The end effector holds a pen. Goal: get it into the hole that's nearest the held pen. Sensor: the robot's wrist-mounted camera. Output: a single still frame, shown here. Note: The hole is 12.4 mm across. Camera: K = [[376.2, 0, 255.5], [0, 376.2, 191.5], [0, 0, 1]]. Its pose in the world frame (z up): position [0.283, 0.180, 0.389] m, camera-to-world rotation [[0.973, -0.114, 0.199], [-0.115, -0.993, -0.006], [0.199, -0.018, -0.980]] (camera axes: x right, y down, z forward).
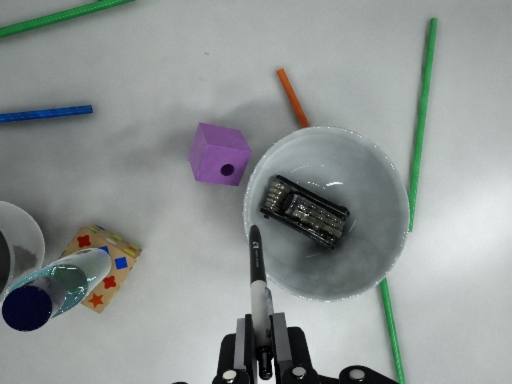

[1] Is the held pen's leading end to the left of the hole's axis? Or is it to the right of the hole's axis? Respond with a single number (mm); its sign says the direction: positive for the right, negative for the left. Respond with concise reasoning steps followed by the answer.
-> Leading end at (253, 224), hole at (227, 170)
Gap along the axis ≈ 68.0 mm
Pushed straight in, it lands at (230, 172)
Its miss has a component of 2.2 px to the right
Scale that way ≈ 1.15 px/mm
Offset = 2.2 / 1.15 = 1.9 mm
Final answer: 1.9
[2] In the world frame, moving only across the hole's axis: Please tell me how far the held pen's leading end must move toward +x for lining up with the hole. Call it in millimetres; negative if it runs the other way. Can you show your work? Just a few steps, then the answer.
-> Move to the right ≈ -1.9 mm, along [0.95, 0.29, 0.15]
Move further from the camera ≈ -3.7 mm, along [0.32, -0.72, -0.62]
x: -1.9 × 0.95 + -3.7 × 0.32 = -3.0 mm
Final answer: -3.0
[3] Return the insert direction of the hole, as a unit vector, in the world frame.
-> [-0.08, 0.63, -0.77]
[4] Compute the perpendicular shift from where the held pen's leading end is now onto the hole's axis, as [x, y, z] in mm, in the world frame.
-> [-3.0, 2.1, 2.0]
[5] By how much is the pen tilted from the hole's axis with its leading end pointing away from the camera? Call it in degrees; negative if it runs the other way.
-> 22
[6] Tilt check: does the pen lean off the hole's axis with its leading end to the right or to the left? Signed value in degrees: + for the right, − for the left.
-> 9
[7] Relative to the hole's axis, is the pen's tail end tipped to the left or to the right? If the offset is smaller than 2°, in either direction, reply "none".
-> Left
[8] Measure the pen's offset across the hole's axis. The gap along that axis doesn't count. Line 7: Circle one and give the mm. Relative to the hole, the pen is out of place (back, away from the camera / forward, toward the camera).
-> Back, away from the camera, 3.7 mm
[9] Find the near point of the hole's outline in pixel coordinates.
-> (225, 164)
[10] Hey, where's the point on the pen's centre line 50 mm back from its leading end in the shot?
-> (256, 260)
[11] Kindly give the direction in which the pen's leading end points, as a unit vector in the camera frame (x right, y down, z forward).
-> [-0.04, -0.36, 0.93]
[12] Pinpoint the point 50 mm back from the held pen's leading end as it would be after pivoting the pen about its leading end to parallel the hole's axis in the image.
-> (277, 276)
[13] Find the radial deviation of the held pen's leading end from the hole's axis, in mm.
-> 4.1 mm
